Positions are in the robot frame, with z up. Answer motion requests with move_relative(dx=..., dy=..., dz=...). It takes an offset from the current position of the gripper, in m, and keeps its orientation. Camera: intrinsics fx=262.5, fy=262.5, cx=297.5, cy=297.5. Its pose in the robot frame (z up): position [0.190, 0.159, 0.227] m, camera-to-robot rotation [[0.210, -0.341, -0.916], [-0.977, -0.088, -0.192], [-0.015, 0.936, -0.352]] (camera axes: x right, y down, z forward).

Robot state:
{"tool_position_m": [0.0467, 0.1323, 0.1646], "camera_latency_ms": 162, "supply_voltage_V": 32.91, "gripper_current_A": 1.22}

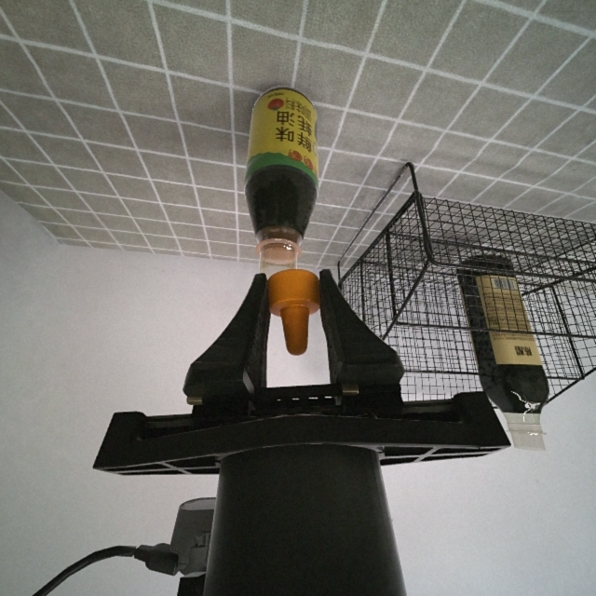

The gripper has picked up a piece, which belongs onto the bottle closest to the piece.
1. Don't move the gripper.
move_relative(dx=0.0000, dy=0.0000, dz=0.0000)
